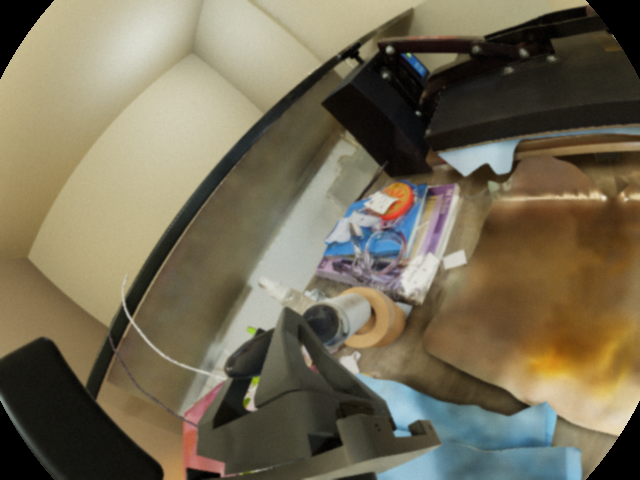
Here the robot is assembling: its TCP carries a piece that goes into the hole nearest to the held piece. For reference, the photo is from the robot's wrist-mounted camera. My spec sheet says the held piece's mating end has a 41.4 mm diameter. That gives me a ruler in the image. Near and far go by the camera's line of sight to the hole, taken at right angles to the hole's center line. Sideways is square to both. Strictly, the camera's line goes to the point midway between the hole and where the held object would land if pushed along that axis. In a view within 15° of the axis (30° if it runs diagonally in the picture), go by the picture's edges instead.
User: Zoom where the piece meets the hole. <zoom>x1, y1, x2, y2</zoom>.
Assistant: <zoom>270, 250, 410, 390</zoom>
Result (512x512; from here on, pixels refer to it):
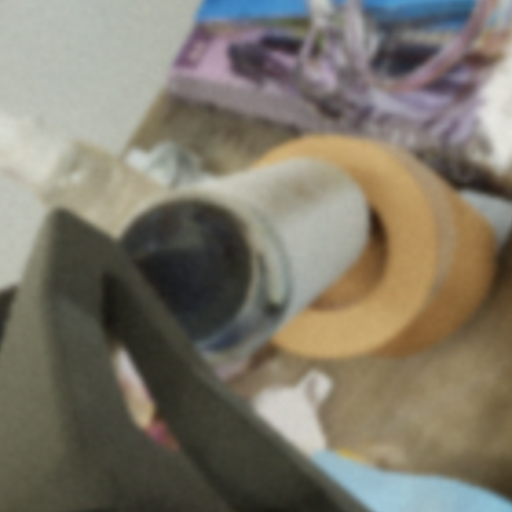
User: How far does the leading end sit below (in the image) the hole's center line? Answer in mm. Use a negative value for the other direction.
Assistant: -10
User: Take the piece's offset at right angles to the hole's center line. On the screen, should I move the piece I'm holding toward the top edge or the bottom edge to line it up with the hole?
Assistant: bottom
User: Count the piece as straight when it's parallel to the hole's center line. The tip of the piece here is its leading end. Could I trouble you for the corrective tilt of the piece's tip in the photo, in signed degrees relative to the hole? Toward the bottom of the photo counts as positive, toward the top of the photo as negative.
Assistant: +5.1°
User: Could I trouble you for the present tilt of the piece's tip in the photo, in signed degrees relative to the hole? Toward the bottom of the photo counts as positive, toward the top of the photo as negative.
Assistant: -5.1°
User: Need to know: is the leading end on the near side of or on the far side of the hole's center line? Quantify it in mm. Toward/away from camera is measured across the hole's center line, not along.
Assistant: far side, 1 mm
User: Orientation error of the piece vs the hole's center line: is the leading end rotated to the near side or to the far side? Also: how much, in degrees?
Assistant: far side, 2.5°
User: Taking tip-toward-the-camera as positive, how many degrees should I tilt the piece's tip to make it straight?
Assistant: 2.5 degrees
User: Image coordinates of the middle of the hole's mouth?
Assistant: (324, 248)
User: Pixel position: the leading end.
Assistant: (306, 221)
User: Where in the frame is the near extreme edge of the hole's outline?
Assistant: (386, 231)
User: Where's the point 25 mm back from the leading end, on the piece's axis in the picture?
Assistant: (286, 233)
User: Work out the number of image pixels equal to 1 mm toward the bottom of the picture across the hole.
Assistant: 3.1
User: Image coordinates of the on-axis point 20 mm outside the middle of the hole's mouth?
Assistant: (306, 254)
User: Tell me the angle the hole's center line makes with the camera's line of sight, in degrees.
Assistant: 16.8°
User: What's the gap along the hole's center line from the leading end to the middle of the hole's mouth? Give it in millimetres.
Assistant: Unclear at this size: about 0 to 31 mm. A closer look would settle it.
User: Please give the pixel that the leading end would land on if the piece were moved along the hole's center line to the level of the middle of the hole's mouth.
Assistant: (312, 219)
